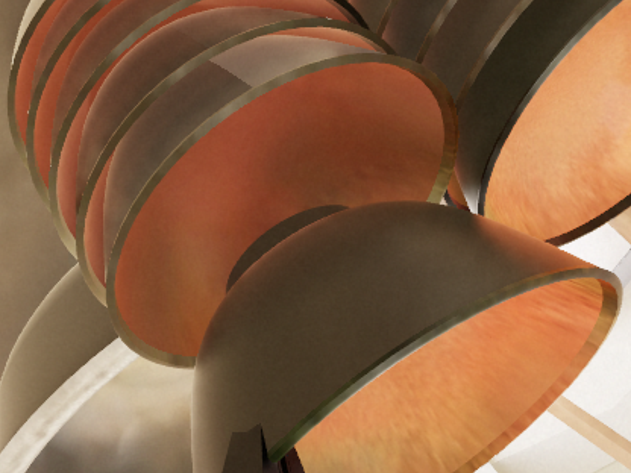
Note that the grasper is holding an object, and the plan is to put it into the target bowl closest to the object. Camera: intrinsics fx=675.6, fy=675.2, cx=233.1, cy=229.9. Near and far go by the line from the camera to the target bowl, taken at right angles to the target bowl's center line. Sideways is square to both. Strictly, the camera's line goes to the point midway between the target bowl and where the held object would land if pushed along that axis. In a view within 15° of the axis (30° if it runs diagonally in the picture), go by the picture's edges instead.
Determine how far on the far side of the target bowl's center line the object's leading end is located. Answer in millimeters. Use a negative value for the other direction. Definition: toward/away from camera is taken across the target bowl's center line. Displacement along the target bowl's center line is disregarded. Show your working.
Leading end at [298, 265], target bowl at [296, 236]
Gap along the axis ≈ 5.5 mm
Pushed straight in, it lands at [289, 254]
Its miss has a component of 9.3 px farther from the camera
Scale that way ≈ 1.78 px/mm
Offset = 9.3 / 1.78 = 5.2 mm
Answer: 5.2
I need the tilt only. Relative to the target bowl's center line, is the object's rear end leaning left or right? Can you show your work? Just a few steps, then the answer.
Leading end at [298, 265]
50 mm back along its center line: [391, 396]
If it were straight, that would be at [397, 392]
The difference has a component of 7.4 px left
At about 3.77 px/mm, that's 7.4 / 3.77 = 2.0 mm
Its rear end leans asin(2.0 / 50) = 2° that way, so its leading end points right
Answer: Left
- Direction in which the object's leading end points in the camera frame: [-0.44, -0.66, 0.61]
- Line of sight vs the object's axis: 58 degrees
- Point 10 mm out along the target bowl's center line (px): [314, 257]
